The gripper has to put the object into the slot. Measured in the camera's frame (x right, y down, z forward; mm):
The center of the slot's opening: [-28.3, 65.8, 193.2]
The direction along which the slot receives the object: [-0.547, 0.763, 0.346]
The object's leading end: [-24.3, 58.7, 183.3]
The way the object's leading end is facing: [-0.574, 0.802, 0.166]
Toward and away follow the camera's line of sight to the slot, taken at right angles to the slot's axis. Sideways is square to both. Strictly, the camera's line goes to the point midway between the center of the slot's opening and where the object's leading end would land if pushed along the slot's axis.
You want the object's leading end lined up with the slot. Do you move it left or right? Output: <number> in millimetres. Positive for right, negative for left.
0.3
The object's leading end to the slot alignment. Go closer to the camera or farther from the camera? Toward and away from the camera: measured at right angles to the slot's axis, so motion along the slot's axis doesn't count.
Farther
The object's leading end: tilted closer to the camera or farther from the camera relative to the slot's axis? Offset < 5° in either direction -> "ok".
Closer
